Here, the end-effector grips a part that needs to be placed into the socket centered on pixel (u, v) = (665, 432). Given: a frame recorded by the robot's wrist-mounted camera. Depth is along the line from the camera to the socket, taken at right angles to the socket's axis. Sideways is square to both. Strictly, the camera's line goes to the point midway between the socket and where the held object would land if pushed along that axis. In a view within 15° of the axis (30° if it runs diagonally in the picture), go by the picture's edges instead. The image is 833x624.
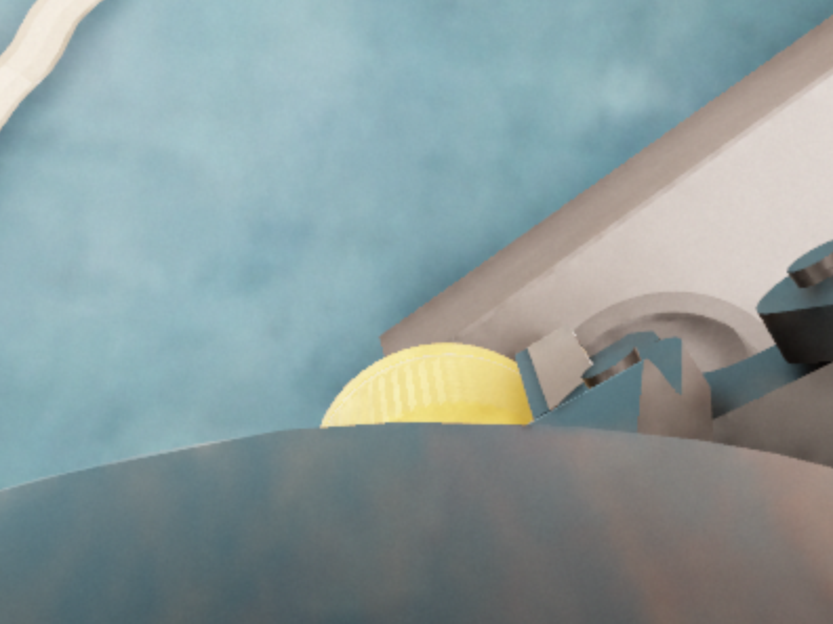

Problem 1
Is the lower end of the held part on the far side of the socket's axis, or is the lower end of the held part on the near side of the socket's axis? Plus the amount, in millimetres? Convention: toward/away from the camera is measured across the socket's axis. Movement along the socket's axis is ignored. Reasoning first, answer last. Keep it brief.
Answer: Leading end at x=444, y=468, socket at x=665, y=432
Gap along the axis ≈ 9.6 mm
Pushed straight in, it lands at x=434, y=440
Its miss has a component of 105.3 px to the near side
Scale that way ≈ 7.82 px/mm
Offset = 105.3 / 7.82 = 13.5 mm
=> Near side, 13.5 mm
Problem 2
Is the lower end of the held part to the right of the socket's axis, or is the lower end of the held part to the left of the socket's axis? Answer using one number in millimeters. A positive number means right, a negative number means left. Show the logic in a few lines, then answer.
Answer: Leading end at x=444, y=468, socket at x=665, y=432
Gap along the axis ≈ 9.6 mm
Pushed straight in, it lands at x=434, y=440
Its miss has a component of 205.7 px left
Scale that way ≈ 8.4 px/mm
Offset = 205.7 / 8.4 = 24.5 mm
=> -24.5
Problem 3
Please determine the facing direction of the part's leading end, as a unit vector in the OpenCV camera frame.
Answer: [-0.12, -0.26, 0.96]
